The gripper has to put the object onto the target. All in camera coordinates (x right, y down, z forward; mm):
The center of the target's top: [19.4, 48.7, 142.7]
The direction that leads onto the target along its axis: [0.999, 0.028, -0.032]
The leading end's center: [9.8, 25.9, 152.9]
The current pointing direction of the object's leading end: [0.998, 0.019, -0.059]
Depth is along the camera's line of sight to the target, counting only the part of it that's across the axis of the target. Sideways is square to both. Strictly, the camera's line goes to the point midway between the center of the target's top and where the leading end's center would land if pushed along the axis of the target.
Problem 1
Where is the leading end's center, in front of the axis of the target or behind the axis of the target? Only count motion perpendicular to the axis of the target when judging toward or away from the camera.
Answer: Behind
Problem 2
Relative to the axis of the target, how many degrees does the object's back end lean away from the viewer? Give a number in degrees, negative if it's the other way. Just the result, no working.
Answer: 2
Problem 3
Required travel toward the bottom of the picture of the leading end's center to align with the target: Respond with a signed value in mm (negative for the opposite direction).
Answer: 24
